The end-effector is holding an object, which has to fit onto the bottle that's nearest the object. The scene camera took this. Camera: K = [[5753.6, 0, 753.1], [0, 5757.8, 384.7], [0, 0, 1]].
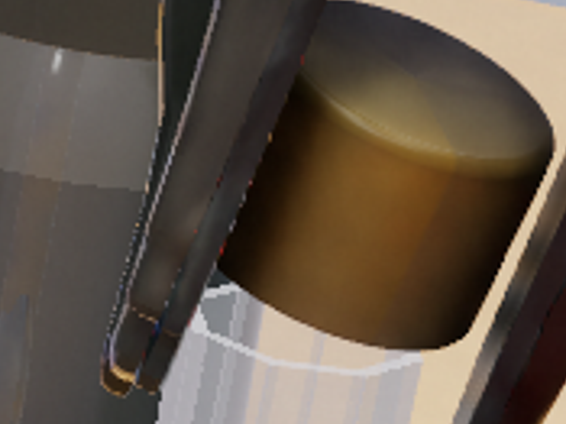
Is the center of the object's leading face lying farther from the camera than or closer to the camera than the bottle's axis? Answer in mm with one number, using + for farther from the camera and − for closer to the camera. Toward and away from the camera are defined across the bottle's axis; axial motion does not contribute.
6.9

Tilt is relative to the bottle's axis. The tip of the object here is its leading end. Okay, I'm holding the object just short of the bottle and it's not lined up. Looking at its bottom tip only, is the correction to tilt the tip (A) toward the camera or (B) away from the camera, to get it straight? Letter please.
A

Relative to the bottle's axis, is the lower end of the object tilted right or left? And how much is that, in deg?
12 deg left
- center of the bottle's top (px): [301, 328]
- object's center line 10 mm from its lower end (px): [372, 166]
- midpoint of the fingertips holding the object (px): [287, 392]
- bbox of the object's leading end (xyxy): [178, 176, 472, 354]
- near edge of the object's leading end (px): [309, 329]
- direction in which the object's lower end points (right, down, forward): [-0.41, 0.82, 0.40]
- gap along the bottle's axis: 3.8 mm
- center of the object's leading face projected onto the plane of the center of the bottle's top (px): [318, 305]
